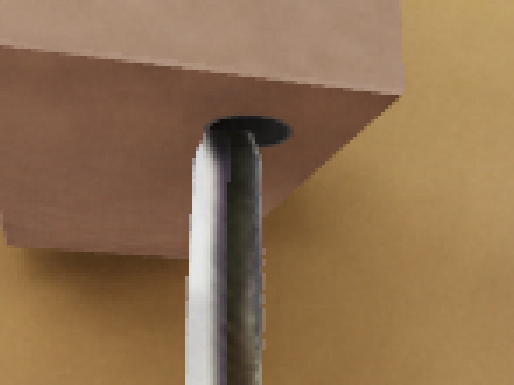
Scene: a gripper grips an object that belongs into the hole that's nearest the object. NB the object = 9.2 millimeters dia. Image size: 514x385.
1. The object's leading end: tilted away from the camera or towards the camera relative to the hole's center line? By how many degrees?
towards, 11 degrees
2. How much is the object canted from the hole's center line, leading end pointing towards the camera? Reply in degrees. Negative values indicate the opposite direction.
11
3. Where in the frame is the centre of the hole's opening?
(248, 132)
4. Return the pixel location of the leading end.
(228, 128)
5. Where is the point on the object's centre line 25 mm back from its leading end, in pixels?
(225, 330)
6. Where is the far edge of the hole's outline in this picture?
(247, 146)
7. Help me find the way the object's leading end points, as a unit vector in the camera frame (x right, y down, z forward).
[0.02, -0.99, 0.10]
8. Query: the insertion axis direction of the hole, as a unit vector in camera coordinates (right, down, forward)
[0.02, -0.96, 0.29]
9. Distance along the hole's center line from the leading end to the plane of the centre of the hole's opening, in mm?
1.3 mm
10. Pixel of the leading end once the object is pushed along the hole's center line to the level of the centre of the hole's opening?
(228, 119)
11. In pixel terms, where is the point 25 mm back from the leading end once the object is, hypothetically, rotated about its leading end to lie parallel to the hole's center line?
(224, 329)
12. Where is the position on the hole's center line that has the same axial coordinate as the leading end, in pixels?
(247, 141)
